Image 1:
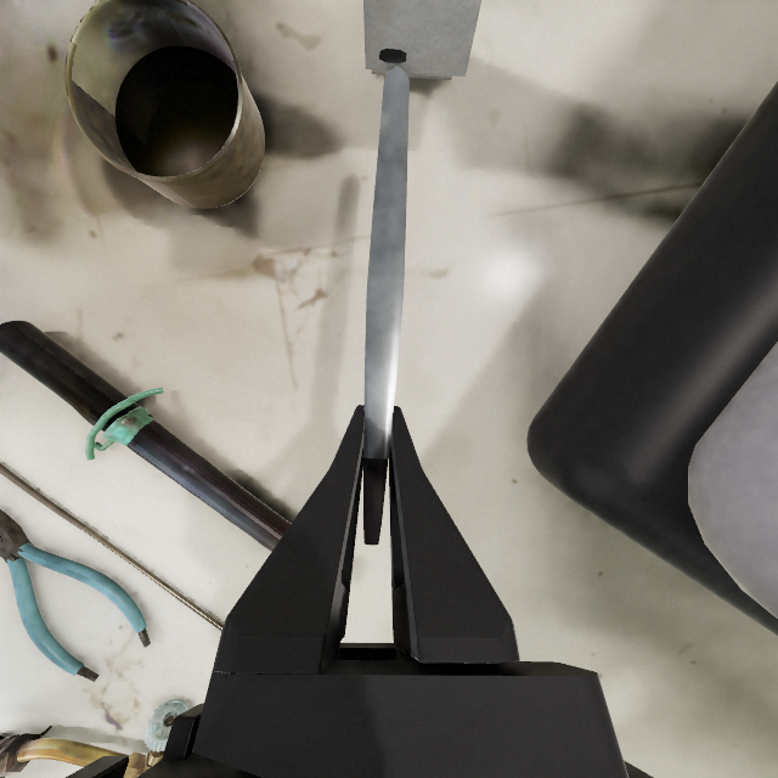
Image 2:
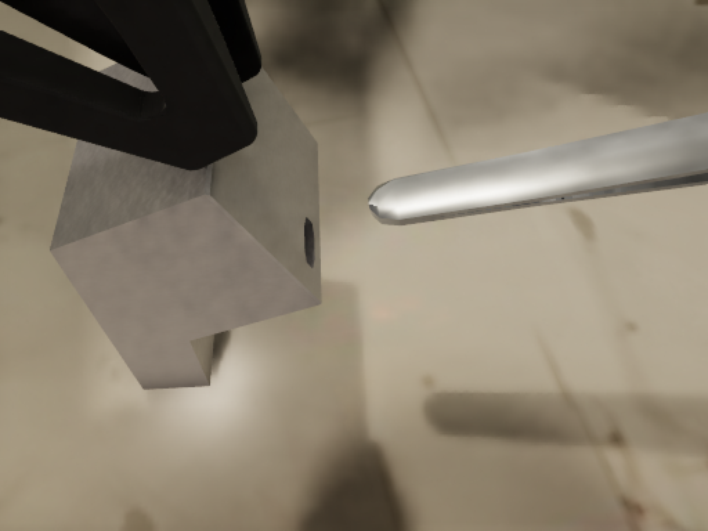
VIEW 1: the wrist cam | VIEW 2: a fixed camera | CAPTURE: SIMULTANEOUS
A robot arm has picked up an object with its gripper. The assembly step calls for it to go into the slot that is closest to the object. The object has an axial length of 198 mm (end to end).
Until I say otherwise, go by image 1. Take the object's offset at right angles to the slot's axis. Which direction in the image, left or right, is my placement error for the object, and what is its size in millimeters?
Right, 2.4 mm

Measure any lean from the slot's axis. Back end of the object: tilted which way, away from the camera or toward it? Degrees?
Away from the camera, 12°

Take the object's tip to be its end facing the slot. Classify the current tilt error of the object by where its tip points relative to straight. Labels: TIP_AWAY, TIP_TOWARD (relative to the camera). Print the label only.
TIP_TOWARD

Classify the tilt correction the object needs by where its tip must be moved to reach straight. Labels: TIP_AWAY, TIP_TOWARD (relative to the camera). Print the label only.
TIP_AWAY

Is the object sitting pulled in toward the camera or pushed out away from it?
Pulled in toward the camera, 2.5 mm.

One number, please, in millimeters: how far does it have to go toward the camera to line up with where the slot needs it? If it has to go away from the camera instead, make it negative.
-2.5 mm

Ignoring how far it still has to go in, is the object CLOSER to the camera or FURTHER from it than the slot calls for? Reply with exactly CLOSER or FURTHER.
CLOSER
